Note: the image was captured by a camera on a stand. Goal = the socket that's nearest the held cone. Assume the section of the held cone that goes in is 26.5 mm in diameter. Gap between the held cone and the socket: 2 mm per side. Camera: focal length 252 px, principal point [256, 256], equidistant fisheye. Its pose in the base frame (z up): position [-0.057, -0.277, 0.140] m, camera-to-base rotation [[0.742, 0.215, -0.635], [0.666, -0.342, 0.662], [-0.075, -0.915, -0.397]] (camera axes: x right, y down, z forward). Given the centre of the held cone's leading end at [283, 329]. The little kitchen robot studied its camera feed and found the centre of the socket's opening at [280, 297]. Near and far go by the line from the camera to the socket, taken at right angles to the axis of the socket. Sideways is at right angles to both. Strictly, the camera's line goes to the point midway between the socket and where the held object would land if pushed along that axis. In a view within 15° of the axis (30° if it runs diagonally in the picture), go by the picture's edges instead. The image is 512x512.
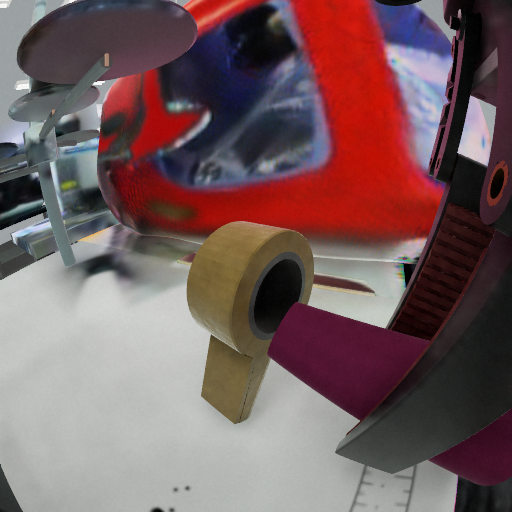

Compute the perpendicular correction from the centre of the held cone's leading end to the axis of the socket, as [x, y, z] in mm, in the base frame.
[0.0, 11.1, 3.8]

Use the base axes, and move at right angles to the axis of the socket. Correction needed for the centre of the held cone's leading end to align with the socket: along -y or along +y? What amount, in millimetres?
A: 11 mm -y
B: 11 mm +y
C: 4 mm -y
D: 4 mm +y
B

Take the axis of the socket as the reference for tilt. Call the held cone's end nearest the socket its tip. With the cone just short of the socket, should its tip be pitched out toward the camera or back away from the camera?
Back away from the camera

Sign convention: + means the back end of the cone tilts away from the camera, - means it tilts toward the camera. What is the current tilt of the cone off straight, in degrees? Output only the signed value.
+18

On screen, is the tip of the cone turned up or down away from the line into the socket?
up

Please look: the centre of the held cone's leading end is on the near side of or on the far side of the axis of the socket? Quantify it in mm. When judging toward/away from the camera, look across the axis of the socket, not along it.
Near side, 5 mm

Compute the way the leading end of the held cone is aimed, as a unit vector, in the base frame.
[-0.95, -0.18, 0.27]

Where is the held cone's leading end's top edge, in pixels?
[297, 301]

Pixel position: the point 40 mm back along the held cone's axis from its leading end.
[385, 378]

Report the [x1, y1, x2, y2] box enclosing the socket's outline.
[253, 258, 301, 333]

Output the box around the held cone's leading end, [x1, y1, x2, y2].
[266, 301, 298, 356]

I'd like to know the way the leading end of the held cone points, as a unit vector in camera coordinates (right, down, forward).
[-0.84, -0.38, 0.37]

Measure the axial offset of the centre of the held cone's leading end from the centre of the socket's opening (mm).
9 mm

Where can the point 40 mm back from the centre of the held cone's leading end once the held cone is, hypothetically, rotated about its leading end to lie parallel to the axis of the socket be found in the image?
[393, 375]

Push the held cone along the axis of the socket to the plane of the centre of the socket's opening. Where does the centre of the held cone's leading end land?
[262, 319]
